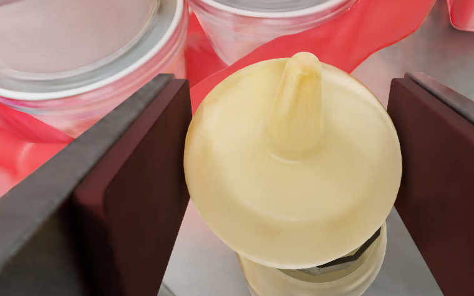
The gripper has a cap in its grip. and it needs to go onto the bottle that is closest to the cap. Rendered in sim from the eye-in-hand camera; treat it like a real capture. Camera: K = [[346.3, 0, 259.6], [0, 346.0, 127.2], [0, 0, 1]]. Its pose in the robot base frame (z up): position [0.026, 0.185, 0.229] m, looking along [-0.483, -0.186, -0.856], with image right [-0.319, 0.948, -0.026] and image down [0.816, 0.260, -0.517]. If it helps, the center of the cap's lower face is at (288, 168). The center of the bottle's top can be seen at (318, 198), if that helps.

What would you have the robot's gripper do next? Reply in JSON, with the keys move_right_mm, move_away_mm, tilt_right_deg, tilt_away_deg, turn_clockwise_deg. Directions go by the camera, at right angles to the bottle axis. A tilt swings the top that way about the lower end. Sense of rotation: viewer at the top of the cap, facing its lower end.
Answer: {"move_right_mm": 8.9, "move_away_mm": 3.2, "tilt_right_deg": -2, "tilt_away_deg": 6, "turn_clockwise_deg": 0}

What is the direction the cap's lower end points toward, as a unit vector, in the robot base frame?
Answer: [-0.11, -0.04, -0.99]

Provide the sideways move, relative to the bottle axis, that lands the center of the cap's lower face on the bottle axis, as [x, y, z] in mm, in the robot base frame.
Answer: [-3.6, 8.7, 0.0]

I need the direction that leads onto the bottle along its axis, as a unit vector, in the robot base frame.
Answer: [0.00, 0.00, -1.00]

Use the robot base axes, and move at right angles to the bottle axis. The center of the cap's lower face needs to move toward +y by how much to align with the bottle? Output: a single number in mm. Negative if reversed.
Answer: 8.7

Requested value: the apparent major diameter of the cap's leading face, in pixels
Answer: 189 px

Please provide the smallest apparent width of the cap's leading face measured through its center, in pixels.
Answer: 180 px

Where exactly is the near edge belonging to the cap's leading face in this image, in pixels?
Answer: (263, 265)

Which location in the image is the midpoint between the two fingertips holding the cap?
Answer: (287, 129)

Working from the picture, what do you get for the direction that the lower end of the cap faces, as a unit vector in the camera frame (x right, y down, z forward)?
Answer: [0.03, 0.41, 0.91]

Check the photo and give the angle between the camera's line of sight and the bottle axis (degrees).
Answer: 21°

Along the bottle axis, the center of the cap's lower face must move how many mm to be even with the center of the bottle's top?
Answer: 21.9 mm

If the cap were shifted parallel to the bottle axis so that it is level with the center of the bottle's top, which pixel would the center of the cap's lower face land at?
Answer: (284, 201)
